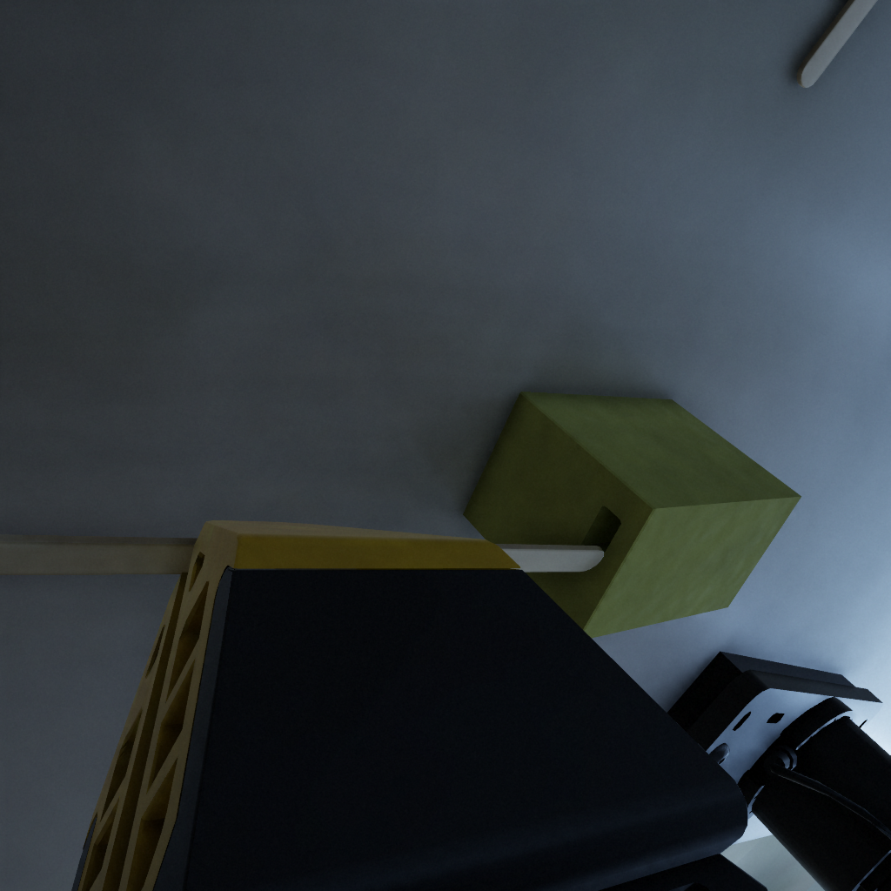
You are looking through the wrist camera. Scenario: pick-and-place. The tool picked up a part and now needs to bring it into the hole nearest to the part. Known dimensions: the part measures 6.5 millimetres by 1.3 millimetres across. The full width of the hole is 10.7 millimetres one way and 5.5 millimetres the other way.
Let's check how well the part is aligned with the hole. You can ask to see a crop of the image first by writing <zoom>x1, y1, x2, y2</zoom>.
<zoom>480, 490, 650, 660</zoom>
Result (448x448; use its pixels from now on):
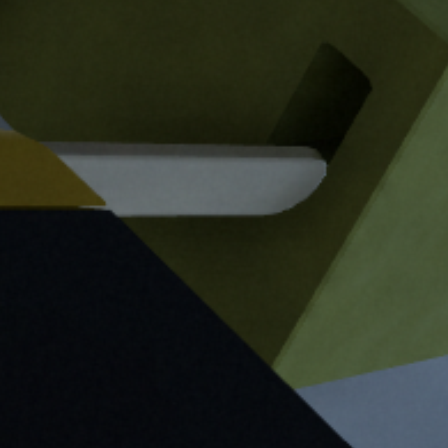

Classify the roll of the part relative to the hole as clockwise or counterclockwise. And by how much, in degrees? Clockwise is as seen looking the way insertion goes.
Clockwise, 10°
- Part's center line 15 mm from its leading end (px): (162, 180)
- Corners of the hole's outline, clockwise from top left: (324, 37), (375, 83), (309, 198), (261, 151)

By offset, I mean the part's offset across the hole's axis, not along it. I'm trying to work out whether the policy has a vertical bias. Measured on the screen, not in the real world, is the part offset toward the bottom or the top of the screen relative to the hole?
Bottom

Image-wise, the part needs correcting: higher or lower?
Higher

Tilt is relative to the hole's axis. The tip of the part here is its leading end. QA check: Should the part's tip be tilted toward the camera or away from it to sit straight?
The tip should be tilted 3° away from the camera.

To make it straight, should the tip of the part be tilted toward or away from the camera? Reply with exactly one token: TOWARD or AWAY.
AWAY
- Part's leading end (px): (313, 181)

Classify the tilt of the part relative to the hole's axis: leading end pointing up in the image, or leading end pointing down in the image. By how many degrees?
Down, 5°

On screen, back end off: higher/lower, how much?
Higher, 5°
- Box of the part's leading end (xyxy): [288, 149, 339, 212]
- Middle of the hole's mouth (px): (317, 118)
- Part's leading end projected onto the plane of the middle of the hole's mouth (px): (324, 179)
